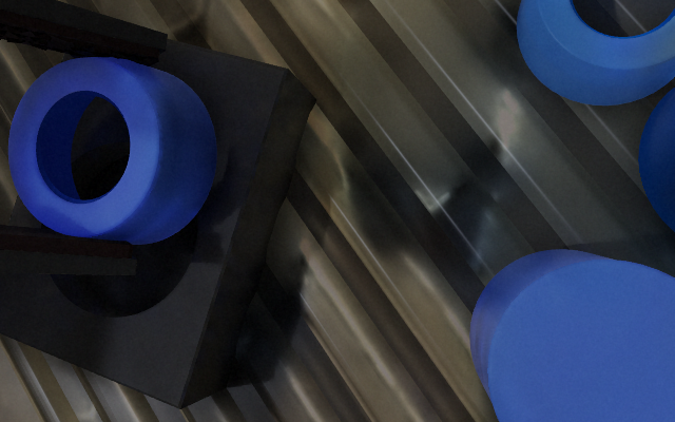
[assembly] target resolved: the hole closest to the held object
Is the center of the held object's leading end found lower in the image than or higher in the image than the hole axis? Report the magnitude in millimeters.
higher, 19.0 mm
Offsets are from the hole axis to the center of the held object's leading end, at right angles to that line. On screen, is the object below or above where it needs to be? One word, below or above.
above
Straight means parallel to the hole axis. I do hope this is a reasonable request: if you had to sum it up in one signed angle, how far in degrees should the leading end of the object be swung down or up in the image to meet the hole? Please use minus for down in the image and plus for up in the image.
-5°
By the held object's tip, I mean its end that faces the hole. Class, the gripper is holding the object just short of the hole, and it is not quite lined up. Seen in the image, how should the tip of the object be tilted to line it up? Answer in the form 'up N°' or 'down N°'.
down 5°
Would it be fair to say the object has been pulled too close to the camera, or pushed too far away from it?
pulled
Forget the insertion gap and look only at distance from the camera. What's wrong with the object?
Too close to the camera.
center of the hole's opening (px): (116, 228)
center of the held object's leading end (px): (138, 156)
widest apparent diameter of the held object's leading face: 176 px
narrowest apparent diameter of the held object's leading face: 153 px
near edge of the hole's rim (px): (195, 247)
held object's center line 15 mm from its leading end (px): (99, 149)
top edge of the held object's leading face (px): (154, 69)
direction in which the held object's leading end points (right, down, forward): [0.27, 0.01, 0.96]
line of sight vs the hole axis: 34 degrees
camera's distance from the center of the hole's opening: 16.2 cm
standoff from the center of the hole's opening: 3.3 mm
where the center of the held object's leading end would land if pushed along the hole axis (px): (145, 158)
